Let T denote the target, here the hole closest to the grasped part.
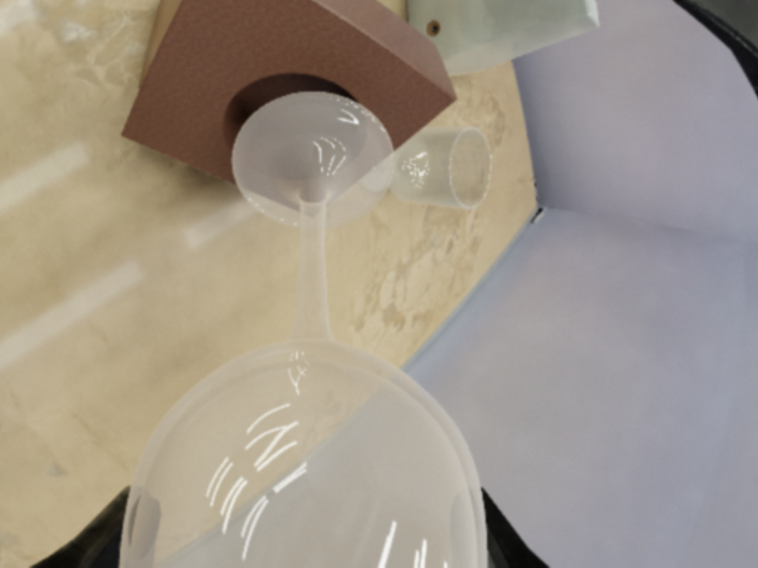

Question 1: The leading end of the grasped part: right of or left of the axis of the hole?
right
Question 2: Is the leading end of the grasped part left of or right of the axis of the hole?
right
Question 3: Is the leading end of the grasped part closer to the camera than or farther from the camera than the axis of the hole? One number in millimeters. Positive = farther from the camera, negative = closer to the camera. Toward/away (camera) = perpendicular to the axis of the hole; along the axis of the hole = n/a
-10.9
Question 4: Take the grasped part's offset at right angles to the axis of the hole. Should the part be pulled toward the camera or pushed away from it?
pushed
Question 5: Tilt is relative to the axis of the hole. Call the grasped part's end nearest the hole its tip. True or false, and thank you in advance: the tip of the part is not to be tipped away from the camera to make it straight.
True
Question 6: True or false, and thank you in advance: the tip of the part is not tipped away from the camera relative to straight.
False
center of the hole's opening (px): (294, 133)
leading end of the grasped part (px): (313, 165)
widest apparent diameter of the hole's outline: 145 px
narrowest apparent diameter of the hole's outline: 107 px
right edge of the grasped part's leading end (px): (392, 169)
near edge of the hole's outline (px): (295, 73)
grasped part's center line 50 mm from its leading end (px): (312, 242)
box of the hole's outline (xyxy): [222, 73, 367, 180]
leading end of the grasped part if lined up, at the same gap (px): (291, 180)
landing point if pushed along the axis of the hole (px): (313, 118)
